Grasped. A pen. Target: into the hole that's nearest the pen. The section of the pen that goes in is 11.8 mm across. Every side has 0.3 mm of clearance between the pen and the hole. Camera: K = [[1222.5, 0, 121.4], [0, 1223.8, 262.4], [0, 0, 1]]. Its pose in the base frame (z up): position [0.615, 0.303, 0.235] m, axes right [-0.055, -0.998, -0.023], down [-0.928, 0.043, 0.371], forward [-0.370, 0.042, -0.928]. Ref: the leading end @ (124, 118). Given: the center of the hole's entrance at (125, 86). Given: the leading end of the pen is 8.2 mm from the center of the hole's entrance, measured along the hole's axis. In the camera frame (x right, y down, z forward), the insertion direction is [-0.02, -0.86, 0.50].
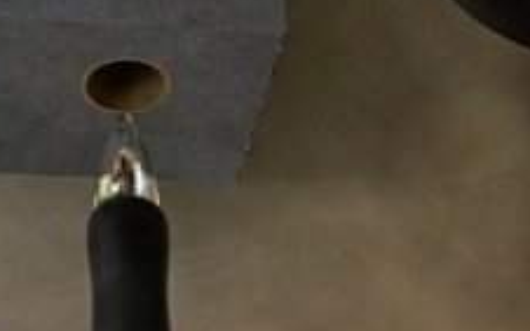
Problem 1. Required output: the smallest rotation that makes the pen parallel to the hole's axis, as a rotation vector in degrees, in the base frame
[0, -4, 0]

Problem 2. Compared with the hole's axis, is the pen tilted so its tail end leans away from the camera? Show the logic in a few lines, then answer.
If it were straight, the pen would be seen about 53° from end-on
It's seen about 50° from end-on
Its tail end leans 53 - 50 = 3° towards the camera, so its leading end points away from the camera
Final answer: no

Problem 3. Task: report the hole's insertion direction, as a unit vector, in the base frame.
[0.62, 0.00, -0.79]

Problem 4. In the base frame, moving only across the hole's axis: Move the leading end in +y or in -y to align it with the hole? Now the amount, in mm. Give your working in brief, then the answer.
Move right ≈ 0.4 mm, along [-0.03, -1.00, -0.03]
Move away from the camera ≈ 2.8 mm, along [-0.79, 0.04, -0.62]
y: 0.4 × -1.0 + 2.8 × 0.04 = -0.3 mm
Final answer: -y, 0.3 mm

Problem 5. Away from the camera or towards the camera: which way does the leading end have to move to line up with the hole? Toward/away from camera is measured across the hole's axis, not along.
away

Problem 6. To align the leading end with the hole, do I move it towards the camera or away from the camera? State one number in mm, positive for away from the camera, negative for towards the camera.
2.8
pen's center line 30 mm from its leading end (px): (129, 287)
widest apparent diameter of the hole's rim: 80 px
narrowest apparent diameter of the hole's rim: 50 px
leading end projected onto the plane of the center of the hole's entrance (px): (123, 75)
